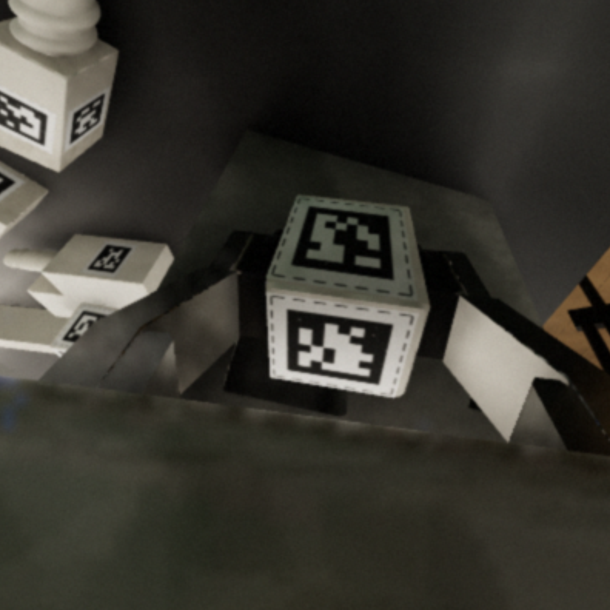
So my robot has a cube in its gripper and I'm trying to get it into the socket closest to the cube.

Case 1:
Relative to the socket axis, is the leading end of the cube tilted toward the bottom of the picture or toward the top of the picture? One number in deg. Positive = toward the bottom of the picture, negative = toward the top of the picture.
13.0
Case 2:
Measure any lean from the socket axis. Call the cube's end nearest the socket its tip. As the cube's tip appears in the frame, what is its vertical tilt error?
Tip tilted down
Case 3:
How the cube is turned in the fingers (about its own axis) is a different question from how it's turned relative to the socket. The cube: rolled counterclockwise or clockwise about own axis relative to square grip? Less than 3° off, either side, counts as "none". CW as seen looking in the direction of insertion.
none
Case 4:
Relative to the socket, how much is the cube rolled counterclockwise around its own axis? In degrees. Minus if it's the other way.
-2.3
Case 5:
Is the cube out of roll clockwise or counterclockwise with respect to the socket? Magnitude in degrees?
2.3° clockwise
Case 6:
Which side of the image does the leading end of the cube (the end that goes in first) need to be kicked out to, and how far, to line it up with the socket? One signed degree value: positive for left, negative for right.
12.0°
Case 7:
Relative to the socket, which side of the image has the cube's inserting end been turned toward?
Right
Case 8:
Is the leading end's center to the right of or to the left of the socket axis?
right
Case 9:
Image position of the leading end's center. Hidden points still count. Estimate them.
(339, 325)
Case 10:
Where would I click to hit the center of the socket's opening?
(296, 334)
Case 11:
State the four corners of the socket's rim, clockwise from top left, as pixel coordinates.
(257, 270), (351, 294), (346, 418), (220, 390)
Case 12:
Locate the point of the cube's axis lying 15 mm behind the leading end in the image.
(344, 285)
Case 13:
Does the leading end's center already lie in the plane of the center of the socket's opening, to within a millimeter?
no
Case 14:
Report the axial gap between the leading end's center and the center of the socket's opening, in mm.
11.6
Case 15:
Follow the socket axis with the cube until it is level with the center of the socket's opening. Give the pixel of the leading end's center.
(327, 342)
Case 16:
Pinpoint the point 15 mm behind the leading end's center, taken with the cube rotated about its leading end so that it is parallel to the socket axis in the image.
(358, 299)
